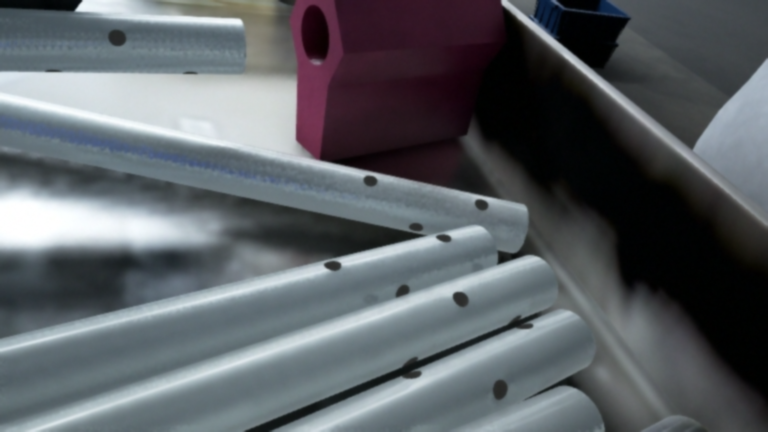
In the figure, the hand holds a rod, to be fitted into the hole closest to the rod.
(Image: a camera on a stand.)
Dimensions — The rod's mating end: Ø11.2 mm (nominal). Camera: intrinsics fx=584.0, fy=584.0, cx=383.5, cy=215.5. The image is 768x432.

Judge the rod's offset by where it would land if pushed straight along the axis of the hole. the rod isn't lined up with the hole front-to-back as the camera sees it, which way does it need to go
back, away from the camera
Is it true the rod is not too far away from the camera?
Yes
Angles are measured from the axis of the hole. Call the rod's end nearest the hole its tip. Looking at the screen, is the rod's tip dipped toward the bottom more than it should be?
Yes
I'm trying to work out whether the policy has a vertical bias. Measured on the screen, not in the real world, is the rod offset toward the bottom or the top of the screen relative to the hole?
Bottom
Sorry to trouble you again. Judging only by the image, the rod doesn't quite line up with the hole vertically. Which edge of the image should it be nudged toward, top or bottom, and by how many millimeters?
Top, 1.5 mm
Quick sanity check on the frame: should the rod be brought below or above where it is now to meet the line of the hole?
Above
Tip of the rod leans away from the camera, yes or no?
No
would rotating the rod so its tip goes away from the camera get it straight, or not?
yes
